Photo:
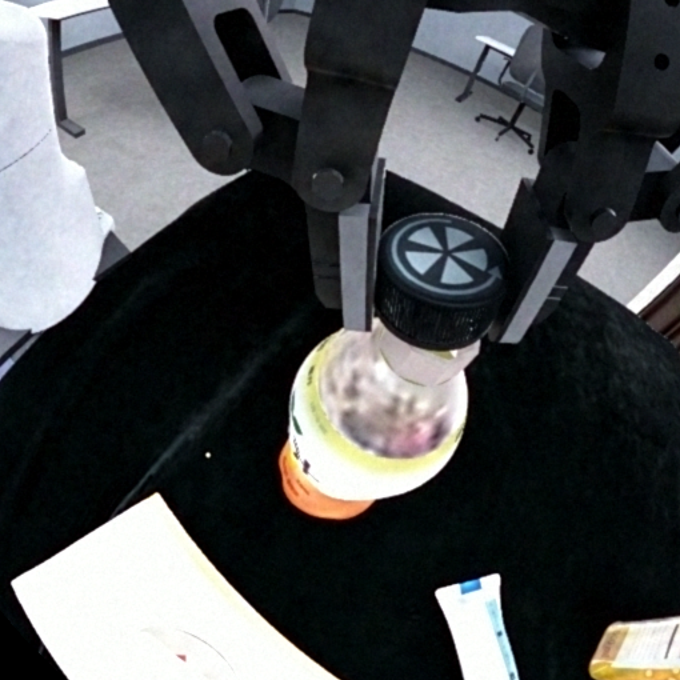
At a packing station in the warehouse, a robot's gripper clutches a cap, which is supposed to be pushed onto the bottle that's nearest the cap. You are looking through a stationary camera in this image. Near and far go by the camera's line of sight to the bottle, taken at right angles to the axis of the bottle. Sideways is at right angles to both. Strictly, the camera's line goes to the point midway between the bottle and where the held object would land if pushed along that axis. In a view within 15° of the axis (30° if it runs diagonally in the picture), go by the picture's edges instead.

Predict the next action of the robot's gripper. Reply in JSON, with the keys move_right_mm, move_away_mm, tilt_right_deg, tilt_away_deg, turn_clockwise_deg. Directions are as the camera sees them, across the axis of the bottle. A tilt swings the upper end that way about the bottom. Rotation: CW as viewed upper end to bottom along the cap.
{"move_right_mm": 4.2, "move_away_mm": -1.9, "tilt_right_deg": 11, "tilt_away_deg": 6, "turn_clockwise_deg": 0}
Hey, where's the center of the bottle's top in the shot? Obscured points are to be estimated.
(439, 321)
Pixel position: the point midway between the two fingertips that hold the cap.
(435, 294)
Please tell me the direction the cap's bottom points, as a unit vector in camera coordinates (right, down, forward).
[-0.13, 0.67, 0.73]
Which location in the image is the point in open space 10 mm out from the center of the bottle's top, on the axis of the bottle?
(455, 297)
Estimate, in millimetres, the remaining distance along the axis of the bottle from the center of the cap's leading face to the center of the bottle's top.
4 mm
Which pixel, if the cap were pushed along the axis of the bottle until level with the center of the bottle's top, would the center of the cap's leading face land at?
(428, 308)
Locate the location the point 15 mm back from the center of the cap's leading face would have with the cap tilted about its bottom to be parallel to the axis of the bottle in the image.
(459, 258)
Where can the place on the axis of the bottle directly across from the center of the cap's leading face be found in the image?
(445, 312)
